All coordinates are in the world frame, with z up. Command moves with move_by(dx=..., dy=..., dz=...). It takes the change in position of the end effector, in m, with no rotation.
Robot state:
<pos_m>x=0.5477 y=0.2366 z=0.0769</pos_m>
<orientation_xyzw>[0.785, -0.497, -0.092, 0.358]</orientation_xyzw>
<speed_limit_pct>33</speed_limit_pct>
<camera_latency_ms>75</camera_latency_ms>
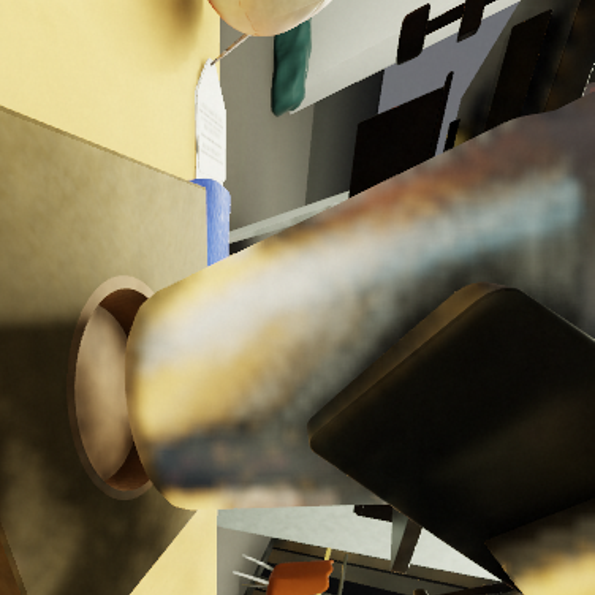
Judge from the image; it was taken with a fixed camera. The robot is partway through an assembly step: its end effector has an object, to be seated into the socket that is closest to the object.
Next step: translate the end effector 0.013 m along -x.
move_by(dx=-0.0130, dy=0.0000, dz=0.0000)

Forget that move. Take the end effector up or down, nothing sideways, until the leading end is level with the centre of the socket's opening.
move_by(dx=0.0000, dy=0.0000, dz=-0.0122)
